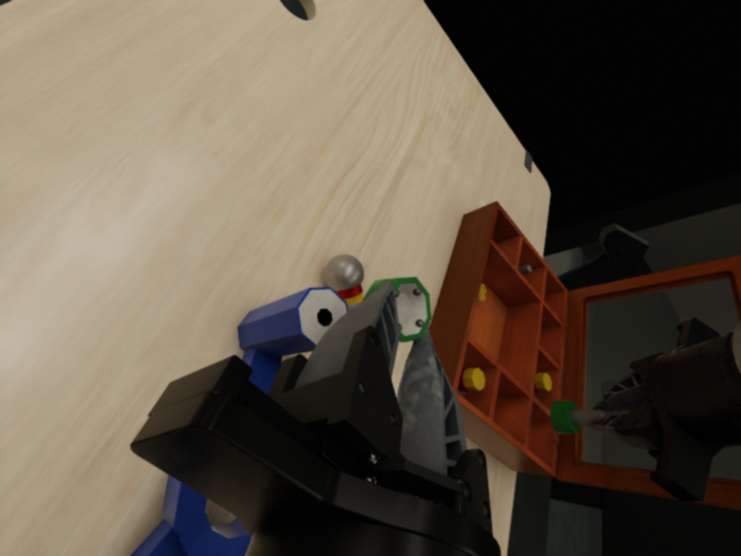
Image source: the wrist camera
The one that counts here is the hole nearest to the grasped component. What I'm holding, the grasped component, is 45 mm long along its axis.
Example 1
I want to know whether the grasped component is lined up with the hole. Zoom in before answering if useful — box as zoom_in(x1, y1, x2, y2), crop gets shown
zoom_in(300, 270, 400, 370)
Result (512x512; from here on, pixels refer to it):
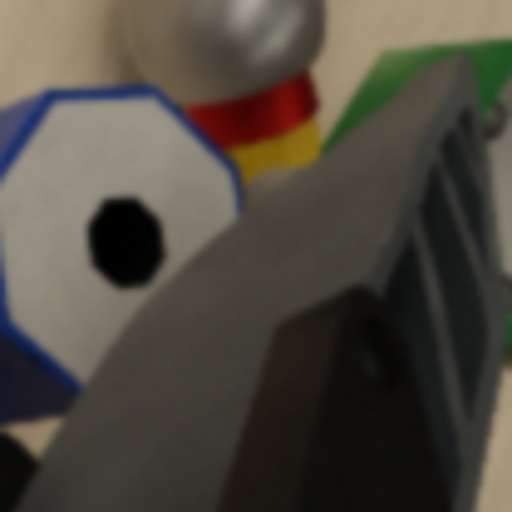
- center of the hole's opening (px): [127, 242]
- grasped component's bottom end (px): [259, 202]
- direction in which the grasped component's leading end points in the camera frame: [-0.67, 0.07, 0.74]
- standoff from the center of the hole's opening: 17 mm
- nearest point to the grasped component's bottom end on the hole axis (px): [213, 219]
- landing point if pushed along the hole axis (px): [172, 225]
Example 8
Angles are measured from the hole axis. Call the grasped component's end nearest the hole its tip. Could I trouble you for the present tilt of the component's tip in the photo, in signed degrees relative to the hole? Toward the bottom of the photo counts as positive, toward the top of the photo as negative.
-9°
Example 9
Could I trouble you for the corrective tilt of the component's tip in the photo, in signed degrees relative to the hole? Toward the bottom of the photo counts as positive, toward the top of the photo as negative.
+9°
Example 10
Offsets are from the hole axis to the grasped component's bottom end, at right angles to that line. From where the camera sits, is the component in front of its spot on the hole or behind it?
behind
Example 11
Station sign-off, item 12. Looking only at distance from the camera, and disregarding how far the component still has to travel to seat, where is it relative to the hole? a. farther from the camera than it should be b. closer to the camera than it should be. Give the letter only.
a
